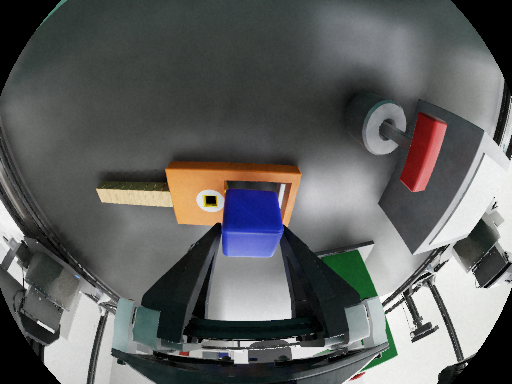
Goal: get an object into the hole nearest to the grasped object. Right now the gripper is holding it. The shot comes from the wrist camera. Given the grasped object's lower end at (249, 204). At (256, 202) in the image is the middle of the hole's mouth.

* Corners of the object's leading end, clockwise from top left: (226, 186), (276, 189), (268, 219), (225, 217)
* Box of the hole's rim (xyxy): [223, 180, 291, 221]
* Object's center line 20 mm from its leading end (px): (250, 223)
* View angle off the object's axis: 47 degrees
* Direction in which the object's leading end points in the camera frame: [-0.05, -0.68, 0.73]
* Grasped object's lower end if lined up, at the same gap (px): (256, 206)
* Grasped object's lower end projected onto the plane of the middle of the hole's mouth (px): (249, 200)

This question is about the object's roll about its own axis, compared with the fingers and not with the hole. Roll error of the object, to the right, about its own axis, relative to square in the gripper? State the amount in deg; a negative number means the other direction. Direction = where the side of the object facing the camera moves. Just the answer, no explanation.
3

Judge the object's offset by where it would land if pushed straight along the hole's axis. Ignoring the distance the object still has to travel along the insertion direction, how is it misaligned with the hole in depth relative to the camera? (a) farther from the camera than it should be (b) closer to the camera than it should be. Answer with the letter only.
b

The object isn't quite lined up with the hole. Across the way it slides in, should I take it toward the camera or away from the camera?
away

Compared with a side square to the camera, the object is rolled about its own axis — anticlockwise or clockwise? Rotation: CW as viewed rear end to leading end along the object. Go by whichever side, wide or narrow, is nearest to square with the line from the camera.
Clockwise

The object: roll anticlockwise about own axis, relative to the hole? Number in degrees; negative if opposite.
-3

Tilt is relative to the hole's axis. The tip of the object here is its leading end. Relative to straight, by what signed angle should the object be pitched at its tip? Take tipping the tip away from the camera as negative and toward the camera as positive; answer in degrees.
-7°

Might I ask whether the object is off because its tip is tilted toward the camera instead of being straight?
Yes
